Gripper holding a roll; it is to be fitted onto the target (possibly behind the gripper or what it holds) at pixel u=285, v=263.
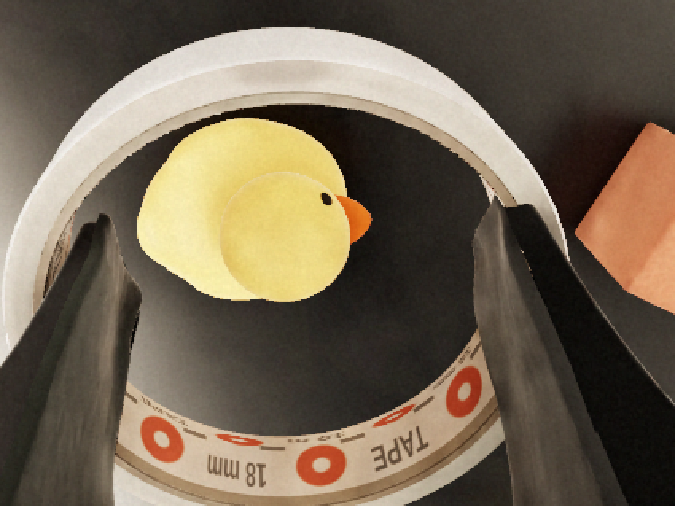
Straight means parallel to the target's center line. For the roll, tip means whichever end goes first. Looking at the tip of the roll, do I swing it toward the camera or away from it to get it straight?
Away
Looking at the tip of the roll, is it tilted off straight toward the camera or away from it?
Toward
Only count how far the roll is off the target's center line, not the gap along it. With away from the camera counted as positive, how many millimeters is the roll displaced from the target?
-4.3 mm
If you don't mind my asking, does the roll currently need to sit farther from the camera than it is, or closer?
farther
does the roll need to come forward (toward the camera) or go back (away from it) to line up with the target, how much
back, 4.3 mm
